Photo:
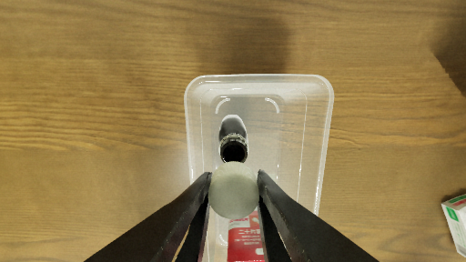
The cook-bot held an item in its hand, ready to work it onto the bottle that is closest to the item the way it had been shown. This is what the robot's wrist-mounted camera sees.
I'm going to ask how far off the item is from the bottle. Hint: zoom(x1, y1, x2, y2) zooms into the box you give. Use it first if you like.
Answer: zoom(180, 110, 290, 220)
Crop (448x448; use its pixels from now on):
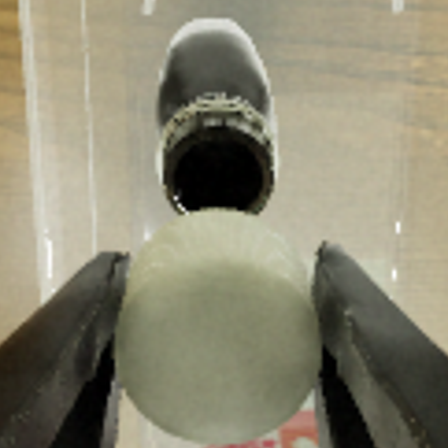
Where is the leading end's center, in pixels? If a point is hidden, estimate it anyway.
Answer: (218,294)
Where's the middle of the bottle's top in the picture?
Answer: (218,179)
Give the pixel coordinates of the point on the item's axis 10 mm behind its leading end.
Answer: (218,332)
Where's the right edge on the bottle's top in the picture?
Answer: (274,178)
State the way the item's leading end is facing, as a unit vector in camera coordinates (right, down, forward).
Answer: [0.01, -0.19, 0.98]
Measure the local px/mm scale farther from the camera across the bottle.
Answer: 4.3
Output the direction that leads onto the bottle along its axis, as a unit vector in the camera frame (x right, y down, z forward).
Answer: [0.00, -0.21, 0.98]
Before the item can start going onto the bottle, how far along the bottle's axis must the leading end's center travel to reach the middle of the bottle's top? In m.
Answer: 0.033 m
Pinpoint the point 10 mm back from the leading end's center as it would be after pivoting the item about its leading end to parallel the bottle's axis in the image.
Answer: (219,333)
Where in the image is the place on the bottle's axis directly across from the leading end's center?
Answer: (220,257)
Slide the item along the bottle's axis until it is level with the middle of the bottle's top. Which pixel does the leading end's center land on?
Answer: (216,207)
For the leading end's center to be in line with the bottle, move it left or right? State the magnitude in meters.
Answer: 0.000 m
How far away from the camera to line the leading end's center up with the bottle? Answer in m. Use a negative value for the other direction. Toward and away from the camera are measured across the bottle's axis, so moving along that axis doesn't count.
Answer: -0.007
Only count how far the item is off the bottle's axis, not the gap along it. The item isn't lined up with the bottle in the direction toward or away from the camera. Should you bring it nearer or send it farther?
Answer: Nearer
